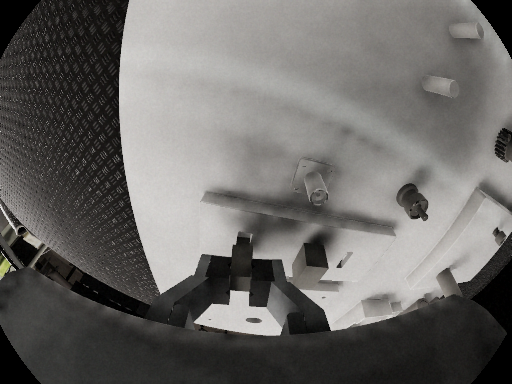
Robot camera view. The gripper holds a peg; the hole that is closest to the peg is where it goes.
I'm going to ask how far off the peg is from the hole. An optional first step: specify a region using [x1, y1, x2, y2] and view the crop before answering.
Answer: [190, 200, 310, 320]
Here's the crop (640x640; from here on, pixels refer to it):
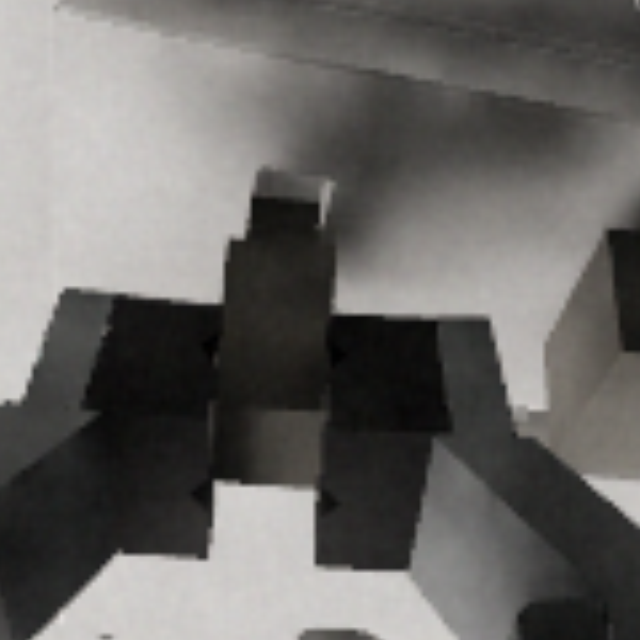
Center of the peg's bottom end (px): (280, 273)
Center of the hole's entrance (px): (281, 237)
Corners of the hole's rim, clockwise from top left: (258, 166), (333, 181), (302, 300), (235, 287)
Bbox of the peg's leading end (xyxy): [244, 196, 320, 342]
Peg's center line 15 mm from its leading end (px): (273, 367)
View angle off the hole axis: 49 degrees
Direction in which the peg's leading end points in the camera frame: [-0.01, -0.33, 0.94]
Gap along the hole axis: 0.0034 m
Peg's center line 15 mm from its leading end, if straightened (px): (261, 392)
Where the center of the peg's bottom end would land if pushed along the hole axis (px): (284, 248)
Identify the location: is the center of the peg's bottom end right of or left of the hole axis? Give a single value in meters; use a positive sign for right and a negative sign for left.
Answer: 0.0005
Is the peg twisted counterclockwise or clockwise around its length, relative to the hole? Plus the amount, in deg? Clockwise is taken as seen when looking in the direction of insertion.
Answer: 6 degrees counterclockwise
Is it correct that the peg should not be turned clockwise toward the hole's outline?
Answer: No
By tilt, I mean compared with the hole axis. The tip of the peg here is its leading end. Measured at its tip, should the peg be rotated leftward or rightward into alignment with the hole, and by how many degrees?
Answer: Rightward, 3°
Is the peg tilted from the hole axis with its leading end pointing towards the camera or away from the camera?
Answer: Away
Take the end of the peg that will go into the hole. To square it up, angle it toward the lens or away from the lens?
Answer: Toward the lens
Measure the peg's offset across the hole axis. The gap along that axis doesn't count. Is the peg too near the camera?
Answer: No
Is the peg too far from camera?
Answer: Yes
